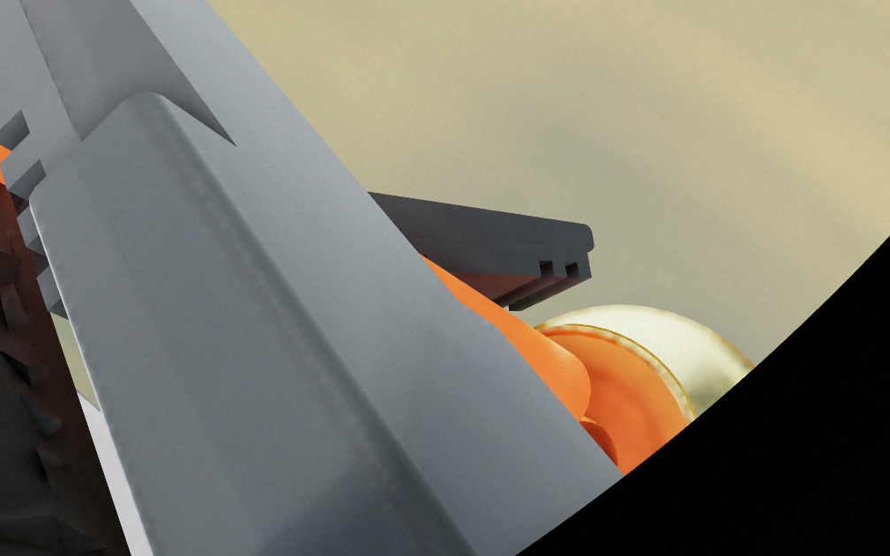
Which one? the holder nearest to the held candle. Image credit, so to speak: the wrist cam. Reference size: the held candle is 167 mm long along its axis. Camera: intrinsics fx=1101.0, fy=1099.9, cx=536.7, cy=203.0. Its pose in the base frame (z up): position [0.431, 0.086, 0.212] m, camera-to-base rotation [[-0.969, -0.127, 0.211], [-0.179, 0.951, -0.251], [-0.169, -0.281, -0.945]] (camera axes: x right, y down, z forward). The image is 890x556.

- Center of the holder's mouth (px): (564, 460)
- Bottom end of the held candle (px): (551, 395)
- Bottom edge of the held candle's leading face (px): (549, 441)
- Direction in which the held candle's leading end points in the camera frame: [0.43, 0.38, 0.82]

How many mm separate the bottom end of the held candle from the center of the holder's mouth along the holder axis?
Unclear from nearly end-on: about 0 to 8 mm. A side view would help.
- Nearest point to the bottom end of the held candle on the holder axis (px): (562, 459)
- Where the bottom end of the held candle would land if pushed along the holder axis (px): (554, 397)

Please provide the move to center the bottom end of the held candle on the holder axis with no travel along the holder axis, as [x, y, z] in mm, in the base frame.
[-2.7, 7.6, 0.0]

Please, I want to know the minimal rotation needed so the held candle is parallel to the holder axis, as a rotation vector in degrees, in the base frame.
[-5, -17, 0]

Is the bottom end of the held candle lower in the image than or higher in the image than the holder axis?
Higher

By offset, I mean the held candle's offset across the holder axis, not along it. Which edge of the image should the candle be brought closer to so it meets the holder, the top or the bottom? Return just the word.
bottom

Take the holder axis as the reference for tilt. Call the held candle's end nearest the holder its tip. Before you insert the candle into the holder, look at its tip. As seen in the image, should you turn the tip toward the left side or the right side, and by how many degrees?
The left side, 16 degrees

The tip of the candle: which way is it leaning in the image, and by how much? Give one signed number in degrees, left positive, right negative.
-16°

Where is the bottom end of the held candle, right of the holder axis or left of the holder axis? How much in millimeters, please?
Left, 1.3 mm

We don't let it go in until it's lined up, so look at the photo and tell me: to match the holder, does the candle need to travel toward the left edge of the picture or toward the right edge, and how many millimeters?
Toward the right edge, 1.3 mm

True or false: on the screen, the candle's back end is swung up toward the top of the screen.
True

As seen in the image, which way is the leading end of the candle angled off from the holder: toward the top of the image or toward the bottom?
bottom

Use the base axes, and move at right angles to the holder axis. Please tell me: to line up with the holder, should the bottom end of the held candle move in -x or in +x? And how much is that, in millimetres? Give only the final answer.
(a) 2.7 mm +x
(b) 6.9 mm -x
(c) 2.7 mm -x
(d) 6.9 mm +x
c
